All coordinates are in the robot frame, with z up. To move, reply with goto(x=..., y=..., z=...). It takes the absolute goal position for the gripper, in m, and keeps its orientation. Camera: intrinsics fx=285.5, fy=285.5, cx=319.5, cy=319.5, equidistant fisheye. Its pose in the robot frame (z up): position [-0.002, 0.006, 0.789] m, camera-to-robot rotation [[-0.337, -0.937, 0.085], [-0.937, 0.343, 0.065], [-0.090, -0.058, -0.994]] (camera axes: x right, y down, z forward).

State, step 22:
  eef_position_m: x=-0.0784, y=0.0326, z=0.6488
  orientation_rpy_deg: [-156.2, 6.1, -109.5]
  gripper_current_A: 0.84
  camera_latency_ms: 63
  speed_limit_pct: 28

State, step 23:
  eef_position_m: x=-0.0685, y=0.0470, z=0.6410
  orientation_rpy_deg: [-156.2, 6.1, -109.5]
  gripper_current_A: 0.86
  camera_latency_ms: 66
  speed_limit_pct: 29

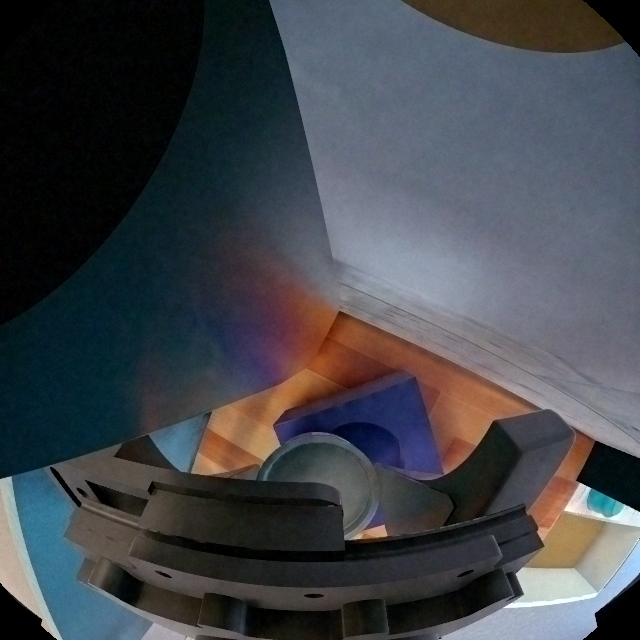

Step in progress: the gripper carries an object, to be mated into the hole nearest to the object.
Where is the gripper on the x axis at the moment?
-0.0685
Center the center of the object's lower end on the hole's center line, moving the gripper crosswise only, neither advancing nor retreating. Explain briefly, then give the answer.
Now at x=-0.0685, y=0.0470, z=0.6410
Move by x=-0.0054, y=-0.0252, z=0.0000
x: -0.0685 - 0.0054 = -0.0739
y: 0.0470 - 0.0252 = 0.0218
z: 0.6410 + 0.0000 = 0.6410
=> goto(x=-0.0739, y=0.0218, z=0.6410)
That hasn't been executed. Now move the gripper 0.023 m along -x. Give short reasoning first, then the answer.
Now at x=-0.0685, y=0.0470, z=0.6410
Move by x=-0.0230, y=0.0000, z=0.0000
x: -0.0685 - 0.0230 = -0.0915
y: 0.0470 + 0.0000 = 0.0470
z: 0.6410 + 0.0000 = 0.6410
=> goto(x=-0.0915, y=0.0470, z=0.6410)
